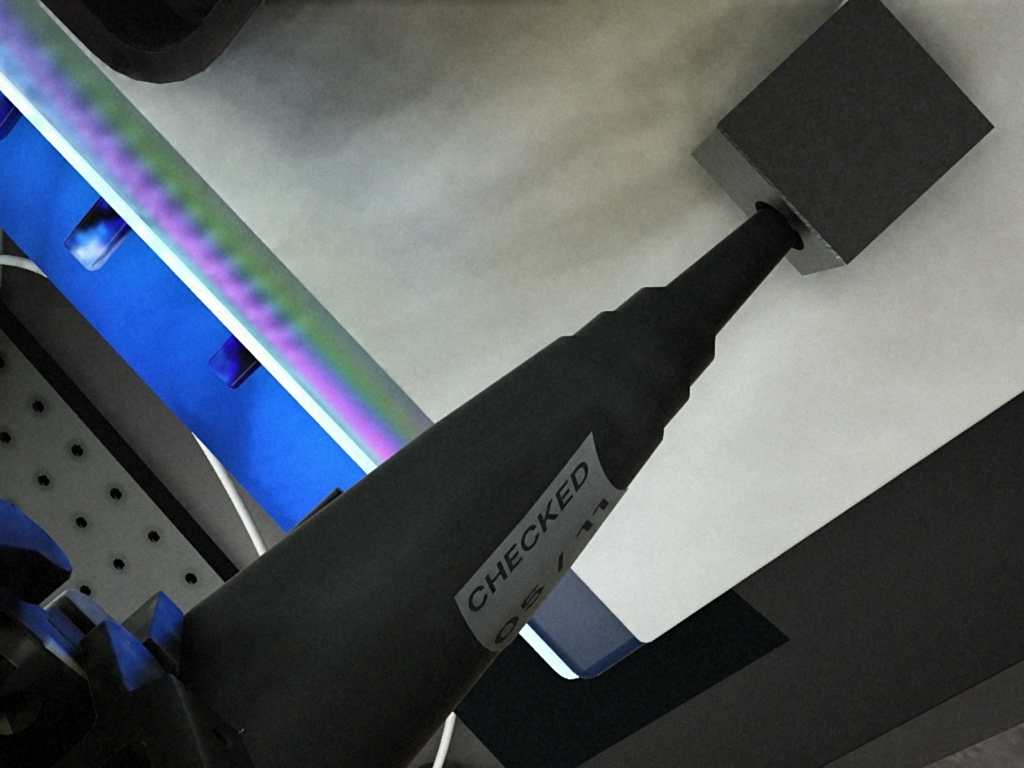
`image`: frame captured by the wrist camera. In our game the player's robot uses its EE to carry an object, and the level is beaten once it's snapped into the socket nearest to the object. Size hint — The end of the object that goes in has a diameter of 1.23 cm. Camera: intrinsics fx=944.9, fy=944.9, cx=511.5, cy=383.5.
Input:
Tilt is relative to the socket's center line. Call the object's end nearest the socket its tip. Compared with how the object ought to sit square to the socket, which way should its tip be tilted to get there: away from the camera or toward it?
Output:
Toward it

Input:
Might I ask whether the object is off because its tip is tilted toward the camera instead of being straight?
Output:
No

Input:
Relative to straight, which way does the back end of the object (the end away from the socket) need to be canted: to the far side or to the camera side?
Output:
Far side

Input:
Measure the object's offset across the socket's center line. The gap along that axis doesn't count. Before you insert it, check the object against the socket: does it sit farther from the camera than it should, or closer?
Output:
Closer

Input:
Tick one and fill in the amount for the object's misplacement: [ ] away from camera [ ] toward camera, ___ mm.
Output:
Toward camera, 2 mm
